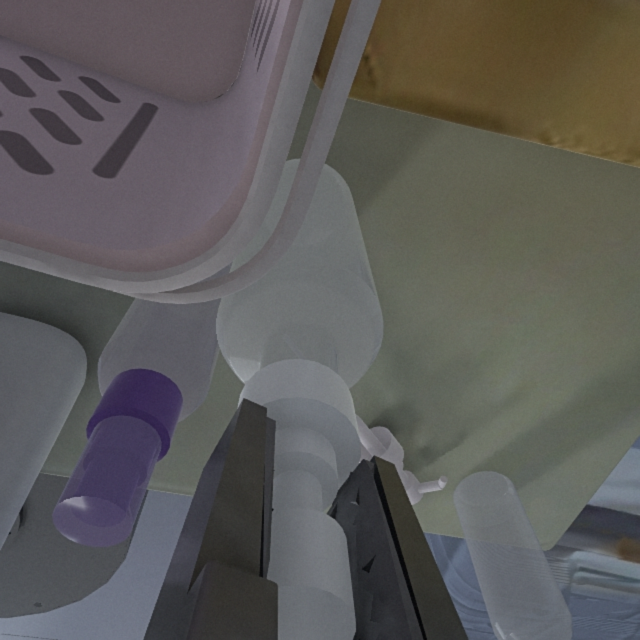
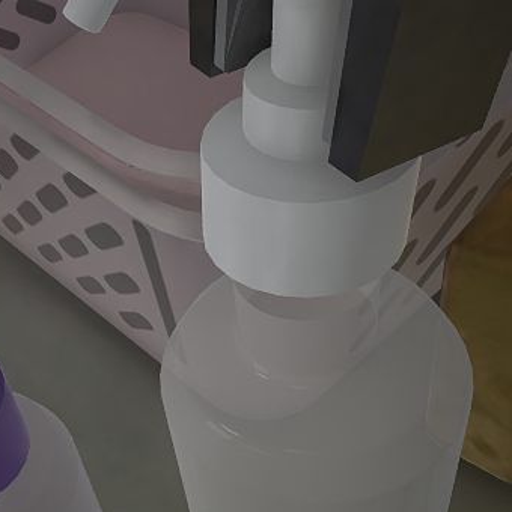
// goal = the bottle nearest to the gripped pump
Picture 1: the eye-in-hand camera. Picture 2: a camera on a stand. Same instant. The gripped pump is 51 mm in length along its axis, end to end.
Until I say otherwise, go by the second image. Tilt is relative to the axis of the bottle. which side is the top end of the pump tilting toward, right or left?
right
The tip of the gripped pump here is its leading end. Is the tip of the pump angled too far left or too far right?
Too far left
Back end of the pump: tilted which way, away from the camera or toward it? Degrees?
Away from the camera, 5.7°
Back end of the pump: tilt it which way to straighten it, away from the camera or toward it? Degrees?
Toward the camera, 5.7°
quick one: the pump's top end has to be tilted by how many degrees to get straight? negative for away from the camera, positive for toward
+5.7°
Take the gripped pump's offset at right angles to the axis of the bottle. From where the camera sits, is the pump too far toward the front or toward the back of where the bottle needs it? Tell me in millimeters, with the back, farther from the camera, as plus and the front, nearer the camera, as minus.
+0.7 mm
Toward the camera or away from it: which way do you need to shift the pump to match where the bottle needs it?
Toward
